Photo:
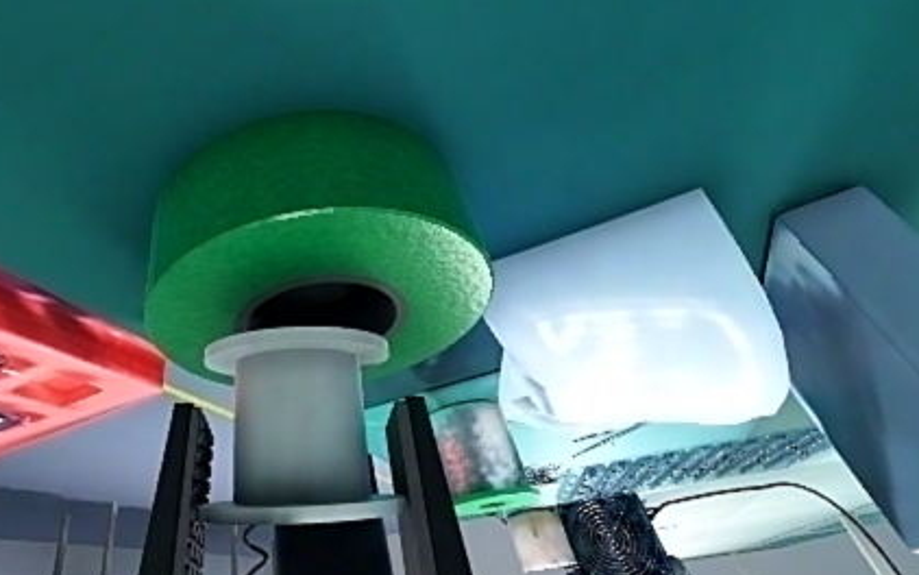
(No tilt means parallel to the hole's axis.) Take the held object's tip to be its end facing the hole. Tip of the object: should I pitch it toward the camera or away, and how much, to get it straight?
Away, 13°
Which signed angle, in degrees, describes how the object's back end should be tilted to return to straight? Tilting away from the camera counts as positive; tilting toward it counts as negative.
-13°
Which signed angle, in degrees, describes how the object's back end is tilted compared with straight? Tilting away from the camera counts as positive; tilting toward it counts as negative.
+13°
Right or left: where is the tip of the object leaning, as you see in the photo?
right
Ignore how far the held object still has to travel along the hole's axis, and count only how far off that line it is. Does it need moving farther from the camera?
Yes.
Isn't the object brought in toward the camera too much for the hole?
Yes
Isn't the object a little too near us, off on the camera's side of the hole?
Yes
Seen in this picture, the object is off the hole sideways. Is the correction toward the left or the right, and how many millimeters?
Toward the right, 8.5 mm
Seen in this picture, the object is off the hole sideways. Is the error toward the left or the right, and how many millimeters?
Toward the left, 8.5 mm
